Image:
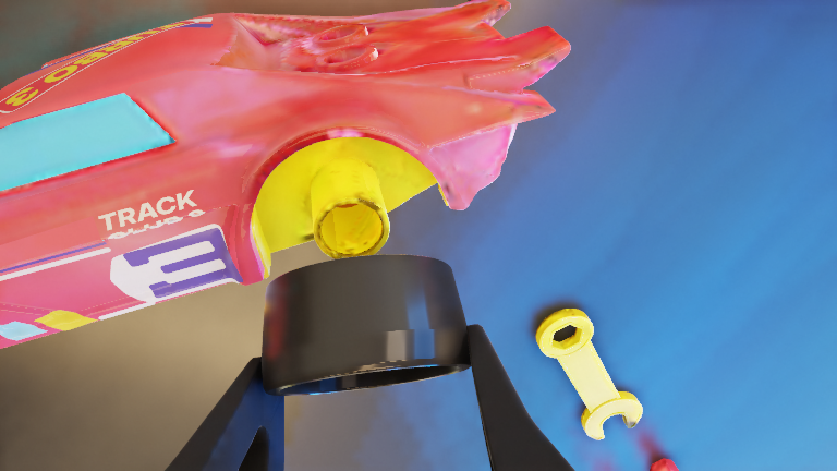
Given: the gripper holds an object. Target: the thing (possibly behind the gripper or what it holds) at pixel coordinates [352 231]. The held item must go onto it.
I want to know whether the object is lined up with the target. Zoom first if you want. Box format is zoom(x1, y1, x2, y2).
zoom(250, 170, 510, 430)
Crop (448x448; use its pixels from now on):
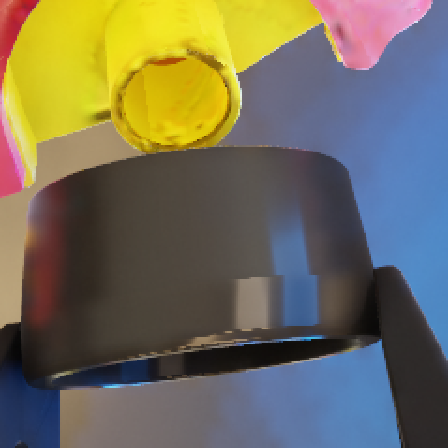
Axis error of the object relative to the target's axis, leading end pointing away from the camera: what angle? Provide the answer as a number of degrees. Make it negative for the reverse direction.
-37
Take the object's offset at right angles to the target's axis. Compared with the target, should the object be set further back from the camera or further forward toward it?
Further forward
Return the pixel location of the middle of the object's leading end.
[191, 194]
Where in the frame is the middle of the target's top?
[176, 105]
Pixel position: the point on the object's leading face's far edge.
[203, 228]
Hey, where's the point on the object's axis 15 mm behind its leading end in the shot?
[202, 303]
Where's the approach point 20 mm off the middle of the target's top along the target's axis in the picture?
[190, 185]
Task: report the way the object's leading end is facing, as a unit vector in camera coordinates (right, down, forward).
[-0.13, -0.94, 0.32]
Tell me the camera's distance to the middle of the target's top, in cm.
14.6 cm
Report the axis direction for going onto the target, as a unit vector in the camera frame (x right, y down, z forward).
[-0.19, -0.54, 0.82]
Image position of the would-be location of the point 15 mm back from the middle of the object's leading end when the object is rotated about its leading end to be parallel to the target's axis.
[203, 267]
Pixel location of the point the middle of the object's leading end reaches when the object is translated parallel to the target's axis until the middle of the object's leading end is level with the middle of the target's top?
[179, 124]
